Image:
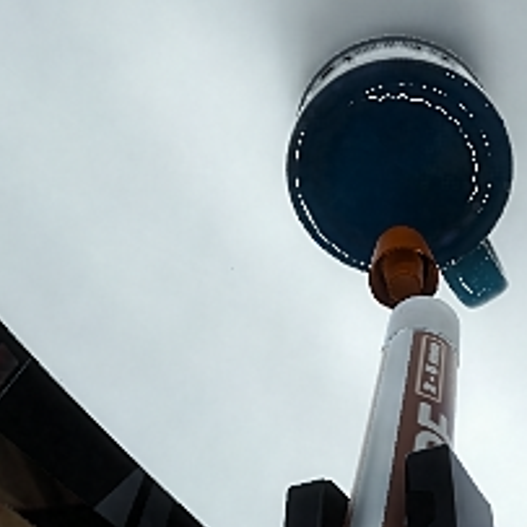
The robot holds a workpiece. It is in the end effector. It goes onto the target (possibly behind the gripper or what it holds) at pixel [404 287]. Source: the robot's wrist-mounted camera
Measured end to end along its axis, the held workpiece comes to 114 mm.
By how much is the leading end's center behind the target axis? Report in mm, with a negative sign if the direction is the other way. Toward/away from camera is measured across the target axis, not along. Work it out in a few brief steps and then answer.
Leading end at x=424, y=328, target at x=404, y=287
Gap along the axis ≈ 10.7 mm
Pushed straight on, it lands at x=421, y=309
Its miss has a component of 23.9 px away from the viewer
Scale that way ≈ 3.57 px/mm
Offset = 23.9 / 3.57 = 6.7 mm
=> 6.7
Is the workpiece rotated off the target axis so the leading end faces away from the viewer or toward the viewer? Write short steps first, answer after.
Leading end at x=424, y=328
50 mm back along its center line: x=406, y=455
If it were straight, that would be at x=441, y=446
The difference has a component of 6.4 px away from the viewer
At about 4.36 px/mm, that's 6.4 / 4.36 = 1.5 mm
Its rear end leans asin(1.5 / 50) = 2° that way, so its leading end points toward the viewer
=> Toward
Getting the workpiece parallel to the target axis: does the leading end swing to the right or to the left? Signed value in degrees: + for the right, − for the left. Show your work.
Leading end at x=424, y=328
50 mm back along its center line: x=406, y=455
If it were straight, that would be at x=441, y=446
The difference has a component of 35.2 px to the left
At about 5.39 px/mm, that's 35.2 / 5.39 = 6.5 mm
Its rear end leans asin(6.5 / 50) = 7° that way, so its leading end points to the right
=> -7
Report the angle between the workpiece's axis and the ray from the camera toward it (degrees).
29°
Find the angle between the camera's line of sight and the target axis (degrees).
23°
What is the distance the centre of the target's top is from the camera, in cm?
18.4 cm
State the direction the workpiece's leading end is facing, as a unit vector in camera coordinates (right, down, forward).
[0.09, -0.52, 0.85]
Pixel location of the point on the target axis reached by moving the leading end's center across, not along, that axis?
x=406, y=305
